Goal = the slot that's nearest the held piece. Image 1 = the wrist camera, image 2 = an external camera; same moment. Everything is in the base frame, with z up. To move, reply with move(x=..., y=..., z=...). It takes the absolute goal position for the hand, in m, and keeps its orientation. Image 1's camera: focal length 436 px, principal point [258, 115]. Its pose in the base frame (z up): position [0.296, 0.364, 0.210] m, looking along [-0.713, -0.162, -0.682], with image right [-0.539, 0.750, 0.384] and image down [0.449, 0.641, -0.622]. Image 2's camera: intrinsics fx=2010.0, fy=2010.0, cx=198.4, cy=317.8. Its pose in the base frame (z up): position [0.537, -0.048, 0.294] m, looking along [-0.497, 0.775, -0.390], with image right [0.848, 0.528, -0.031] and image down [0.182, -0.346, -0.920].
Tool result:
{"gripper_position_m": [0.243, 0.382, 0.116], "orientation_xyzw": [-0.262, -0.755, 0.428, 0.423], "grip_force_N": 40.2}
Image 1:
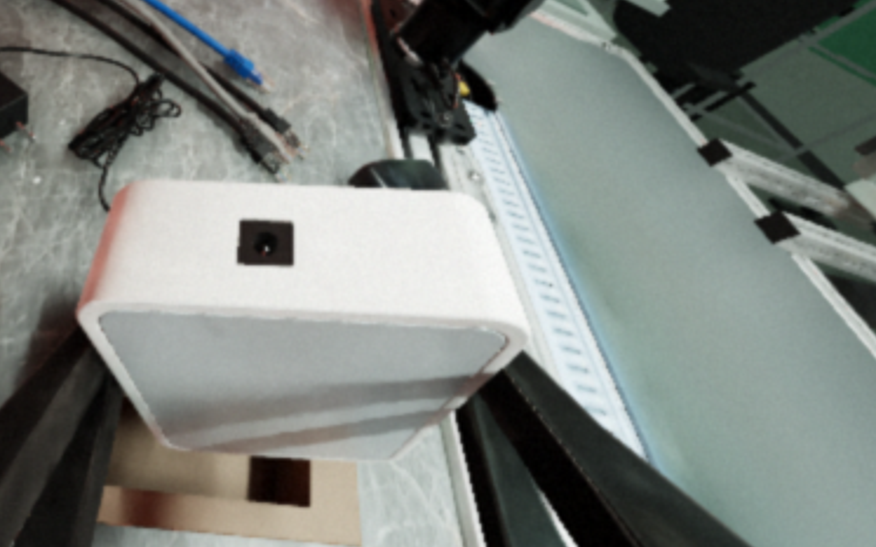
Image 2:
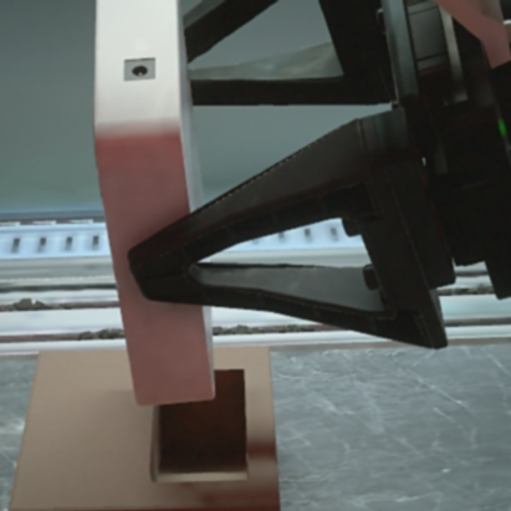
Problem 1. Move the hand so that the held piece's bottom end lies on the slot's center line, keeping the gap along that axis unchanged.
move(x=0.255, y=0.374, z=0.116)
